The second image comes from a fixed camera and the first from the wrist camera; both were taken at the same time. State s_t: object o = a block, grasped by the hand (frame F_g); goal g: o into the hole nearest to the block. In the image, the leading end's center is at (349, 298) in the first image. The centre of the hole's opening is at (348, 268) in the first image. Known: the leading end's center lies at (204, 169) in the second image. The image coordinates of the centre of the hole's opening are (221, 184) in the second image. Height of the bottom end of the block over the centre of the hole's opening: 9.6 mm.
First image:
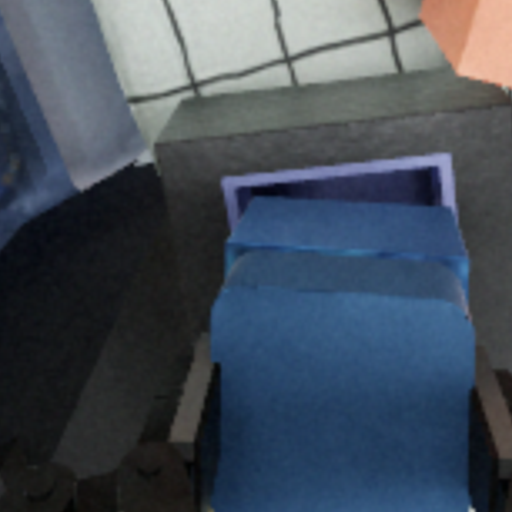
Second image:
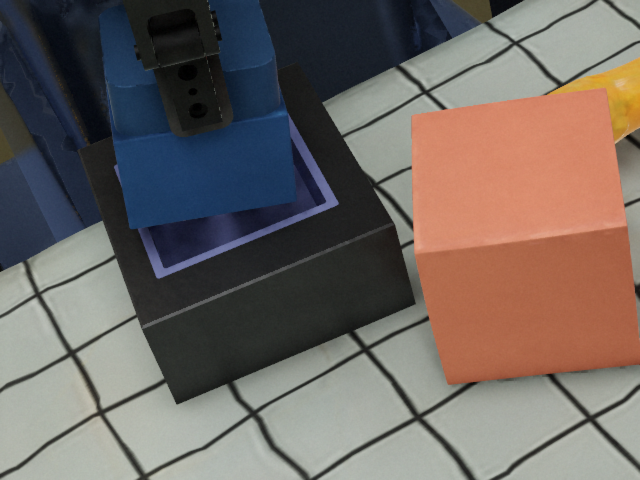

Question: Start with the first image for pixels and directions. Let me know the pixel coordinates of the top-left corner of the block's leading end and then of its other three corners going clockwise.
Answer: (252, 195), (452, 206), (448, 404), (250, 385)
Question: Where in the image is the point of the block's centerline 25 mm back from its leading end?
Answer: (344, 341)
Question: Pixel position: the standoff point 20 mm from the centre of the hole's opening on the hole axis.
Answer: (351, 307)
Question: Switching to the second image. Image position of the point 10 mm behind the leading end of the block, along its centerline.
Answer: (201, 147)
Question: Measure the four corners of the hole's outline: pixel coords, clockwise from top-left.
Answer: (124, 167), (274, 107), (327, 202), (164, 269)
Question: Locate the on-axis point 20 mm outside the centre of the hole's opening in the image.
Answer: (207, 145)
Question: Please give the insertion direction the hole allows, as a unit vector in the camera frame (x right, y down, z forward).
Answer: [0.22, 0.70, 0.68]
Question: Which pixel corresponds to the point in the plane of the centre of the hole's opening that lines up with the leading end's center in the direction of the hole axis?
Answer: (211, 187)
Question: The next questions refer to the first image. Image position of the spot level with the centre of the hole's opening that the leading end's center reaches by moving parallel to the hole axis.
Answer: (348, 279)
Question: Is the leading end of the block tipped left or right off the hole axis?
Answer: Right
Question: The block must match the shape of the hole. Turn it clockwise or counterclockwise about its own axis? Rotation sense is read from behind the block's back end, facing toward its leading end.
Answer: Counterclockwise
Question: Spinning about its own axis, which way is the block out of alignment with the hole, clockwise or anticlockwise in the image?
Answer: It's out clockwise.
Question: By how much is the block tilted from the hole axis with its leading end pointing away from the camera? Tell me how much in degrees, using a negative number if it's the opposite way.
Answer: 10
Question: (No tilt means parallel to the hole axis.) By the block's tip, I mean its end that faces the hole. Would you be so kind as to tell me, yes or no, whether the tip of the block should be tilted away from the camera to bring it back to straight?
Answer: No
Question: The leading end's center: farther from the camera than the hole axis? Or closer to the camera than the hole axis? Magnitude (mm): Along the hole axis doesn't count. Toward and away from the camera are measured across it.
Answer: 4.2 mm farther
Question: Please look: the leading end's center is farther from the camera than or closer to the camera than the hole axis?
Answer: Farther
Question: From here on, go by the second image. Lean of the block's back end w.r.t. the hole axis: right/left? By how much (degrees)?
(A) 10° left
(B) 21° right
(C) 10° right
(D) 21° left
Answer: C
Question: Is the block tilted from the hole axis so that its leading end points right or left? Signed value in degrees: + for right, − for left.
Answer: -10
